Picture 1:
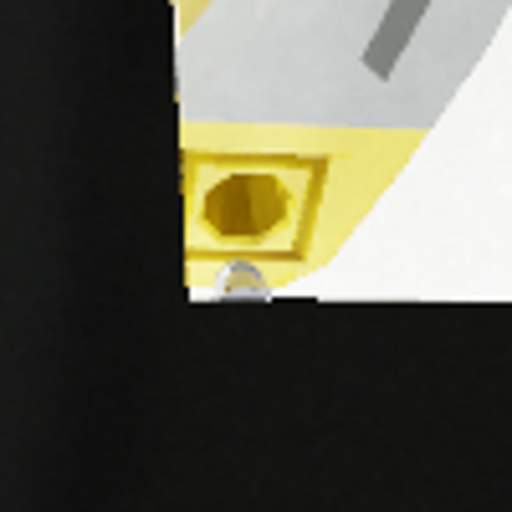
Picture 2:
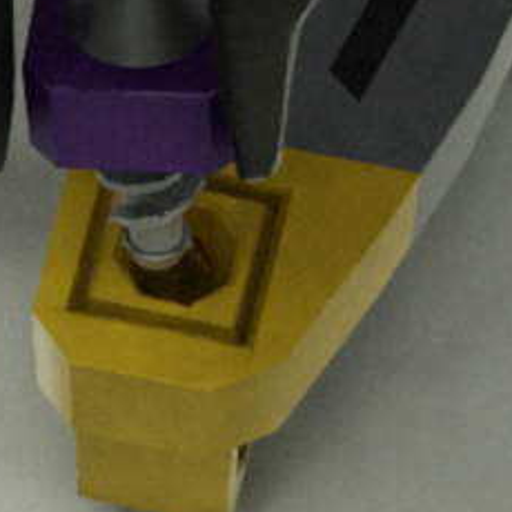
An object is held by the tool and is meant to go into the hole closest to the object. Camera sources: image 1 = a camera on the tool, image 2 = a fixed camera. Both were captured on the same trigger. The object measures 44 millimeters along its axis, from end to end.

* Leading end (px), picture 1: [238, 273]
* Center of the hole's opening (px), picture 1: [246, 209]
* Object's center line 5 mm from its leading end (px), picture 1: [240, 294]
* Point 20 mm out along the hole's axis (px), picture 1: [264, 316]
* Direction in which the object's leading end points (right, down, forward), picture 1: [-0.02, -0.45, 0.89]
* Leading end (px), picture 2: [157, 253]
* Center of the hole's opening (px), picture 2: [178, 249]
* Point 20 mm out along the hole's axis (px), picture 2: [180, 148]
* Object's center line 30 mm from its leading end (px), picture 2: [143, 45]
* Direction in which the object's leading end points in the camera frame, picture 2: [0.07, 0.64, 0.77]
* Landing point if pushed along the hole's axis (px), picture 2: [157, 287]
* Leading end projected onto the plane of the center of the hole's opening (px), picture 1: [233, 236]
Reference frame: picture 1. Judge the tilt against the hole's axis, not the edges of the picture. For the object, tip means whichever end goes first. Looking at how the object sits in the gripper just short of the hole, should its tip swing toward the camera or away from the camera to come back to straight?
Its tip should swing 11° toward the camera.
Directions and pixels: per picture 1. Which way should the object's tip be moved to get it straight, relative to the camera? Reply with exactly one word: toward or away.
toward
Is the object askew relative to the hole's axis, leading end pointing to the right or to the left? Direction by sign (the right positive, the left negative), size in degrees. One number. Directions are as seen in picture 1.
2
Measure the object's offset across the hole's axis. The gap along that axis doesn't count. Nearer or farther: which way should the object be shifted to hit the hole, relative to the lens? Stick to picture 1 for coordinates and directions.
Nearer
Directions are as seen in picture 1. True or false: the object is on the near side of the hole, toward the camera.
False
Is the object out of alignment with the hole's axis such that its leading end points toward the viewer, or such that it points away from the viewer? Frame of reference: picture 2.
Toward
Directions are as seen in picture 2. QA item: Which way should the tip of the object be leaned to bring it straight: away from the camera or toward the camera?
The tip should be leaned 11° away from the camera.
